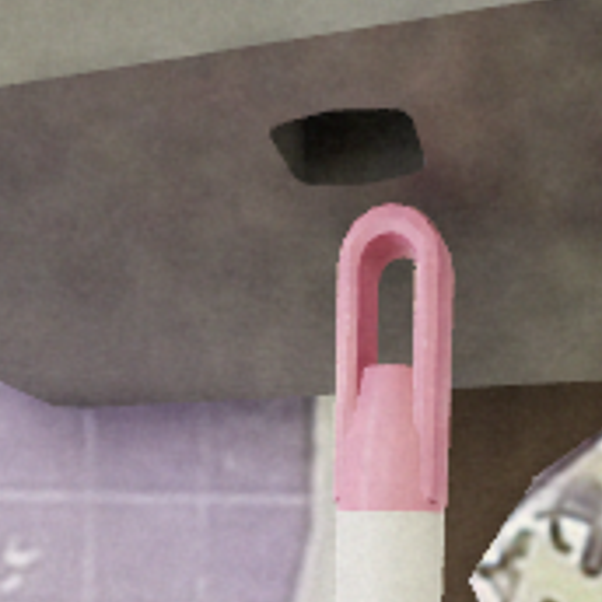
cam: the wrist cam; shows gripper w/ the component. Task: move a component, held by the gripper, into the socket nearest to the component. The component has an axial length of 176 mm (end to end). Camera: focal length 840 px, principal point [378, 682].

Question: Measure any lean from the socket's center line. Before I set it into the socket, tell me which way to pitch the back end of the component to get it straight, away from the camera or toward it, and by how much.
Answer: Toward the camera by 8°
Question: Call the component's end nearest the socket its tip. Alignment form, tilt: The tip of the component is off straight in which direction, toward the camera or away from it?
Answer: The tip is off straight by 8° toward the camera.
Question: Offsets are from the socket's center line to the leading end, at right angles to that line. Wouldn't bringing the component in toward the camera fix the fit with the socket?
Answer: Yes
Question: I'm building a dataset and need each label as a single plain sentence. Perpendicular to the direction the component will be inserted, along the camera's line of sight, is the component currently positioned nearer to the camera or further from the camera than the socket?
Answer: It is positioned further from the camera.
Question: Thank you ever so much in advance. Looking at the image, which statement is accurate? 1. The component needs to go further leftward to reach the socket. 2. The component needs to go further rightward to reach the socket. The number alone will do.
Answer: 1
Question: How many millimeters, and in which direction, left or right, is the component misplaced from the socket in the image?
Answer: 5 mm, right
